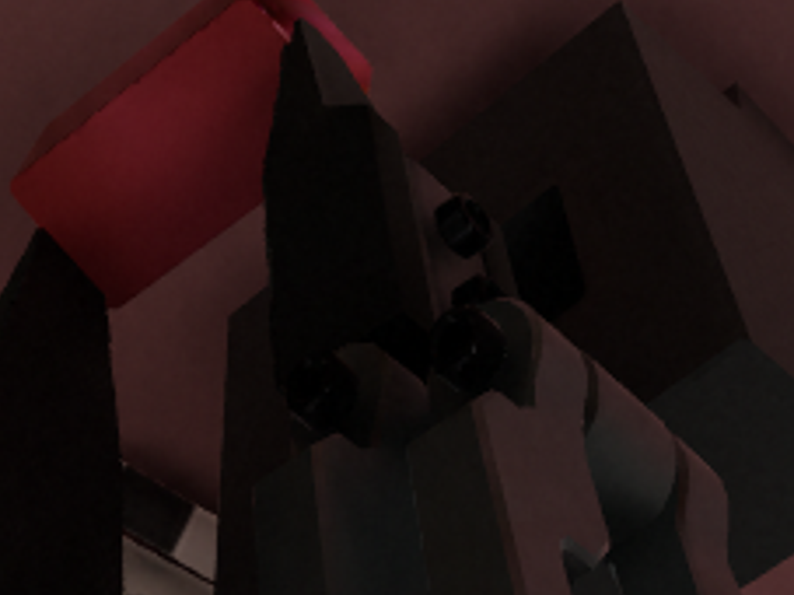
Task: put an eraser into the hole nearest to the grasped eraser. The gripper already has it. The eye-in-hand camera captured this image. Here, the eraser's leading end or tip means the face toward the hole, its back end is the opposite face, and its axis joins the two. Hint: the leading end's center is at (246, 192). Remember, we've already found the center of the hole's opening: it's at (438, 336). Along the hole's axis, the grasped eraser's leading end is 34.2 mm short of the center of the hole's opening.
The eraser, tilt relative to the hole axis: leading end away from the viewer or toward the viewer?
toward

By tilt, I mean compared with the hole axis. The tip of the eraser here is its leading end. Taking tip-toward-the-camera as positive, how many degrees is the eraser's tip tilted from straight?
9 degrees

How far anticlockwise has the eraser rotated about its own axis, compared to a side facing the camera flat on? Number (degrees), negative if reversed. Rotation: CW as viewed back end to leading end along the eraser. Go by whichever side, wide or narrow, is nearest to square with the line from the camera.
-27

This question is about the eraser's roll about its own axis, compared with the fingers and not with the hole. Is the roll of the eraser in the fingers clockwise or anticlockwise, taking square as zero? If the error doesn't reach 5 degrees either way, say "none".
none

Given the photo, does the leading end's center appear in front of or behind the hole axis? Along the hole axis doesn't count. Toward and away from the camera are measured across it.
in front

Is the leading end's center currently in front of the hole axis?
yes

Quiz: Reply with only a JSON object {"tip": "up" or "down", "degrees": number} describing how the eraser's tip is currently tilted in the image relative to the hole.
{"tip": "down", "degrees": 9}

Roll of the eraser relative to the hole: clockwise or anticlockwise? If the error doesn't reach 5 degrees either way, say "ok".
ok

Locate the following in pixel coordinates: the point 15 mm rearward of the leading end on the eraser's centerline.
(162, 100)

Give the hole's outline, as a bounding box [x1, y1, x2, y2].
[312, 181, 587, 497]

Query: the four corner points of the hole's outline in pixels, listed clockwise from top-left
(312, 372), (557, 181), (587, 295), (314, 497)

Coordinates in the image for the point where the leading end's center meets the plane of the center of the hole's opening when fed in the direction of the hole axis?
(445, 350)

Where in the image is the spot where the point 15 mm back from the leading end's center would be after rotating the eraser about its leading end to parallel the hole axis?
(153, 118)

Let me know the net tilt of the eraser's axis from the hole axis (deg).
12 degrees
